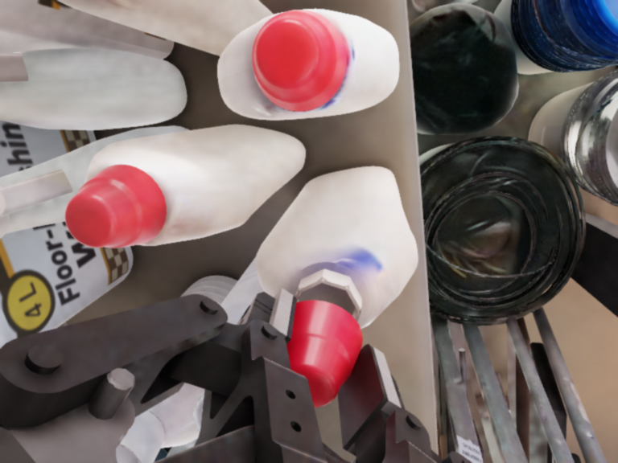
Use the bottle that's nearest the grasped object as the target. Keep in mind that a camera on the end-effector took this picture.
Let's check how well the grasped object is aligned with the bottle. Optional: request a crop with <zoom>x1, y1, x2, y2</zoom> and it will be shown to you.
<zoom>220, 230, 370, 380</zoom>
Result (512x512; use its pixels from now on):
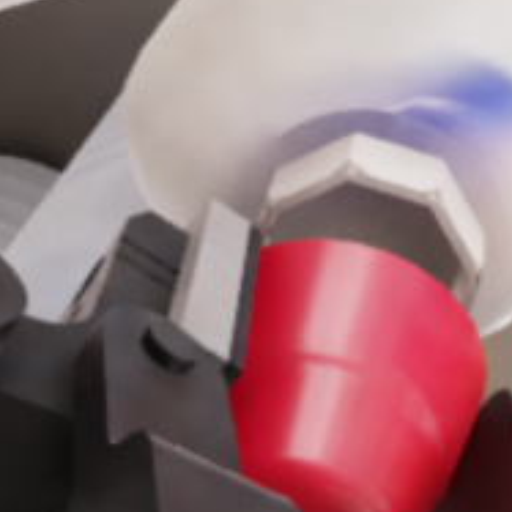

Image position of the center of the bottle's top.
[359, 283]

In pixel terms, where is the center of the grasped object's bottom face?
[336, 357]

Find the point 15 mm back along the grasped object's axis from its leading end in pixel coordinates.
[315, 450]

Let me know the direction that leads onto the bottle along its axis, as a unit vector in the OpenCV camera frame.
[0.13, -0.28, 0.95]

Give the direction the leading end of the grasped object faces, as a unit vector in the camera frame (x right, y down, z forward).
[0.16, -0.46, 0.87]

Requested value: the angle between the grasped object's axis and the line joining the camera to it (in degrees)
42

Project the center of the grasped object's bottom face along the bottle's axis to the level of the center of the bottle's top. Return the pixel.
[340, 336]

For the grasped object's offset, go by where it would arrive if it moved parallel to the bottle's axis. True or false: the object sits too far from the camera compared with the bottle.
True

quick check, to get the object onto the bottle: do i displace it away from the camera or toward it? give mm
toward the camera, 7.4 mm

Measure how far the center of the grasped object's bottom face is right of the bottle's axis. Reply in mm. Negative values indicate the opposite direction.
-1.0

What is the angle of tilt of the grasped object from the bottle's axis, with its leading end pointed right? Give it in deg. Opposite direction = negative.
0

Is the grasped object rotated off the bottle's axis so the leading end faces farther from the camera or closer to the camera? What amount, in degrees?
11 deg closer

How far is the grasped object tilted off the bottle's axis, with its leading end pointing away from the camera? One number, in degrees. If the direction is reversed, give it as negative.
-11
